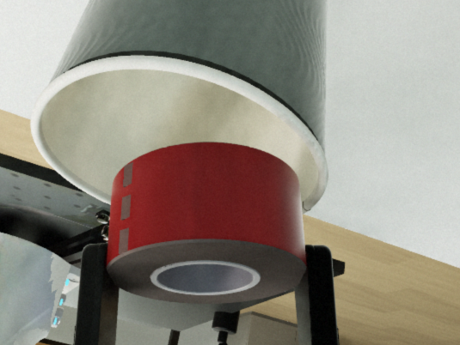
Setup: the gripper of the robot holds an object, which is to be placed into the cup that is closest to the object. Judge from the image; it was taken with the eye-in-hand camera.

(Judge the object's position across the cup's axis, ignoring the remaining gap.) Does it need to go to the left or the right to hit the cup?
left

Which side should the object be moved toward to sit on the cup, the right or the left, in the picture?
left

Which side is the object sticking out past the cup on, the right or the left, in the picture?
right

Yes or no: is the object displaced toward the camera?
Yes

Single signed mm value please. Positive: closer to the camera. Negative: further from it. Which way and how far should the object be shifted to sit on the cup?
-5.0

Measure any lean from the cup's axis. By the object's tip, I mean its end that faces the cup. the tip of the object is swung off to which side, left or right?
left

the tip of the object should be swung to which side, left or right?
right

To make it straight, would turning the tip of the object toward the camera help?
Yes

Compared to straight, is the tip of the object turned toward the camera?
No
